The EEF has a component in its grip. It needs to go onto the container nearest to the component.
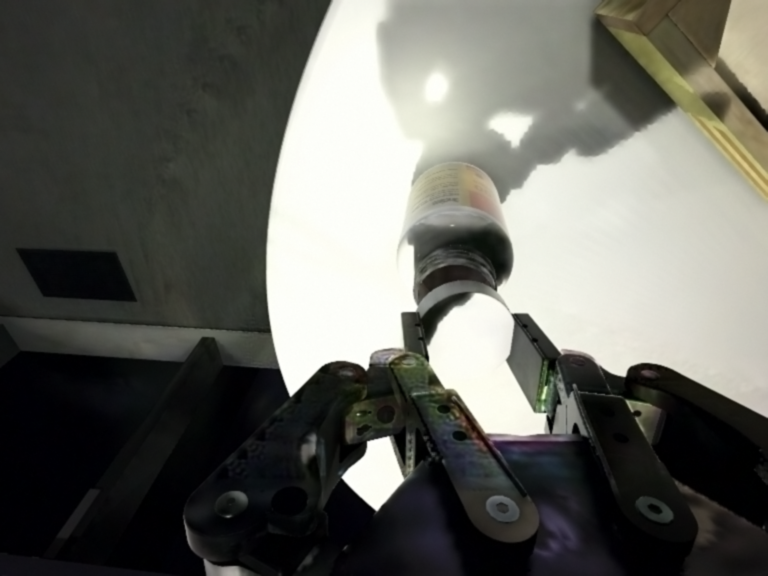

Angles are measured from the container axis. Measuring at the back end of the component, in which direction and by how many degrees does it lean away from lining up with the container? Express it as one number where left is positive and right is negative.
-9°

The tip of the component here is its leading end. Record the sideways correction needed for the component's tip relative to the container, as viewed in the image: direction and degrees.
Right, 9°

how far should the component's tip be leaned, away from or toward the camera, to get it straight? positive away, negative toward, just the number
-12°

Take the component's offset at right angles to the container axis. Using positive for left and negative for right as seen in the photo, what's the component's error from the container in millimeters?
-2 mm

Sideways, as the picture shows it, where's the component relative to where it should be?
Too far right

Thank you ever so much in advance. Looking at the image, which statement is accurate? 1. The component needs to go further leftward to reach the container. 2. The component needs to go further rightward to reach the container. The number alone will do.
1

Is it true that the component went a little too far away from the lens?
Yes
